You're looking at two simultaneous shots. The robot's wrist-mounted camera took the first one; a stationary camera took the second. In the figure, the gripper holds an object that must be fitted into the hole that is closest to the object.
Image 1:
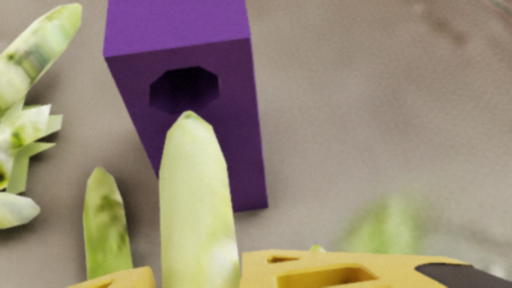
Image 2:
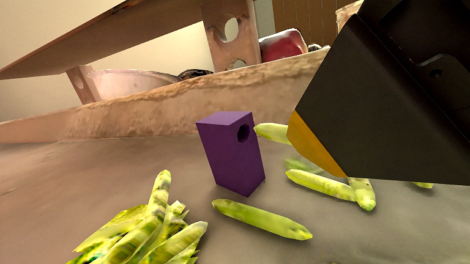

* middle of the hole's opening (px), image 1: [184, 91]
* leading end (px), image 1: [187, 113]
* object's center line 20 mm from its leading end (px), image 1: [194, 201]
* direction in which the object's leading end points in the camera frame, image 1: [-0.13, -0.86, 0.50]
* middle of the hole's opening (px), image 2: [243, 133]
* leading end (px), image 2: [254, 127]
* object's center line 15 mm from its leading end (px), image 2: [270, 131]
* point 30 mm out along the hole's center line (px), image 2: [275, 136]
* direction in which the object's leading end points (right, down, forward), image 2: [-0.76, -0.19, 0.62]
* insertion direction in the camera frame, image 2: [-0.73, -0.08, 0.68]
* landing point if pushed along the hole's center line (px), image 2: [243, 127]
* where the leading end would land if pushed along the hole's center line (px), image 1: [186, 74]
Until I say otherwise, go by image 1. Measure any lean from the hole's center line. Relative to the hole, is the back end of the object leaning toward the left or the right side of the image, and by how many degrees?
Toward the right side, 2 degrees
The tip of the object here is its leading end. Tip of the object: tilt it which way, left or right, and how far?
2° to the right
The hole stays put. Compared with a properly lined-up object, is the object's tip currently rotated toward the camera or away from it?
The tip is rotated 7° toward the camera.
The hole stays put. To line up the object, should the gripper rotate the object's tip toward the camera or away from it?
Rotate the tip 7° away from the camera.
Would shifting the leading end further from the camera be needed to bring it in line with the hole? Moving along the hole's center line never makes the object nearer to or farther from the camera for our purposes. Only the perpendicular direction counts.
yes
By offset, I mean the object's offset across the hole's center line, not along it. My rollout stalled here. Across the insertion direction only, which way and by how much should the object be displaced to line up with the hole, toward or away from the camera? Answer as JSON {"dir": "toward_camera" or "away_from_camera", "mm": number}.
{"dir": "away_from_camera", "mm": 5.3}
